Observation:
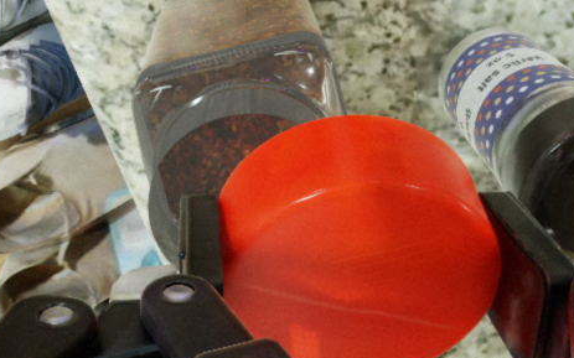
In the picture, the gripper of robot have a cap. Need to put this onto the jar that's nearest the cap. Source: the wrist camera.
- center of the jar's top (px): [249, 210]
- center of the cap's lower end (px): [341, 221]
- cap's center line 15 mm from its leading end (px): [353, 270]
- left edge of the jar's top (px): [149, 225]
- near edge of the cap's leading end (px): [330, 114]
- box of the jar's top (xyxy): [147, 113, 352, 296]
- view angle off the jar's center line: 27°
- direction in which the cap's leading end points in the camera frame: [-0.01, -0.62, 0.79]
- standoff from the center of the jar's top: 22.5 mm
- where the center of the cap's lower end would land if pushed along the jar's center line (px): [329, 177]
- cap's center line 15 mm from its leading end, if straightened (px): [351, 256]

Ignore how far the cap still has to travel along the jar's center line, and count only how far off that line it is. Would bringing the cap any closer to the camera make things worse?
Yes

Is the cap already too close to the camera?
Yes

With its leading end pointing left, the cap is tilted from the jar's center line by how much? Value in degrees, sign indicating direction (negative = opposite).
0

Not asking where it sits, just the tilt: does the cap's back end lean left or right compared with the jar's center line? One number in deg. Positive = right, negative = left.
0

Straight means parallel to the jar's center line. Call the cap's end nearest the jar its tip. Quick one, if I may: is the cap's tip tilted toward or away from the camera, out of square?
Toward

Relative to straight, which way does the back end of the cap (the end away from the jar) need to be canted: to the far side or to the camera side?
Camera side
